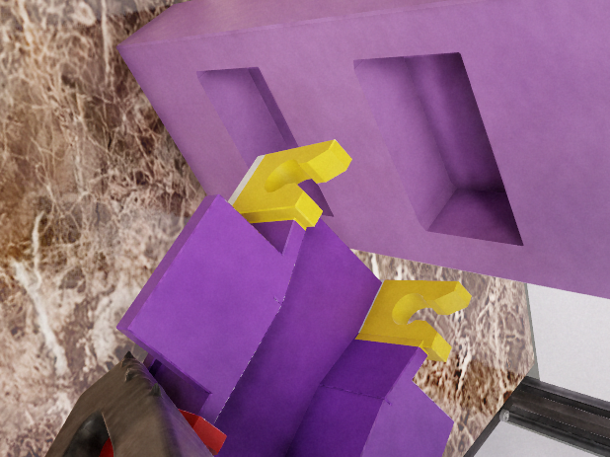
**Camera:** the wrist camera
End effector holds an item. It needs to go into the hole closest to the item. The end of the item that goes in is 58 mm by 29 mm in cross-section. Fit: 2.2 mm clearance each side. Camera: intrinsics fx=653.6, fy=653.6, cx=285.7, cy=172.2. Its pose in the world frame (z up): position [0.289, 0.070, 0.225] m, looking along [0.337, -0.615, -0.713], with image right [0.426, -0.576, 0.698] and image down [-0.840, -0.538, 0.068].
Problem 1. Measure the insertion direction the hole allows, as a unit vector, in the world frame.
[0.95, -0.32, 0.00]

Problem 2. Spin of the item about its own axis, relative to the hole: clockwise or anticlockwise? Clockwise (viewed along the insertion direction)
anticlockwise

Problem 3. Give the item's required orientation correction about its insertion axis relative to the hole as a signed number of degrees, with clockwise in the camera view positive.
11°

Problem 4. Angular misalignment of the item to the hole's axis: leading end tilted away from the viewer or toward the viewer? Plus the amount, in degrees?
toward, 3°

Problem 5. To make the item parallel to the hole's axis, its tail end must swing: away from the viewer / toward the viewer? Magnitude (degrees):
toward, 3°

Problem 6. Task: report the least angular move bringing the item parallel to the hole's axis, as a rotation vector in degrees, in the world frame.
[-1, -4, -9]

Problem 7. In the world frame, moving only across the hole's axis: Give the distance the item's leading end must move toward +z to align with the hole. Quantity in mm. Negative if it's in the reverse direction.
3.0

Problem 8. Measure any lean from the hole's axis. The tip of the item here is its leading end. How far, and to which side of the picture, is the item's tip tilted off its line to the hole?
9° to the left

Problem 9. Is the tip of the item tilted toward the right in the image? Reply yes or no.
no
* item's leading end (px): x=364, y=226
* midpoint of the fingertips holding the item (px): x=203, y=446
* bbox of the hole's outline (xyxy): [349, 52, 524, 246]
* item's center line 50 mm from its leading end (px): x=269, y=410
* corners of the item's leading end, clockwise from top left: x=255, y=156, x=335, y=138, x=472, y=296, x=386, y=292
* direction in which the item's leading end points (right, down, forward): [0.46, -0.74, 0.48]
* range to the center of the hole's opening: 18.4 cm
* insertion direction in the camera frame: [0.59, -0.63, 0.51]
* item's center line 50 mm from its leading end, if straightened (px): x=239, y=385
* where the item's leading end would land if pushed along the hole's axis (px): x=426, y=147
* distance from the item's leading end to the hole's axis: 3.8 mm
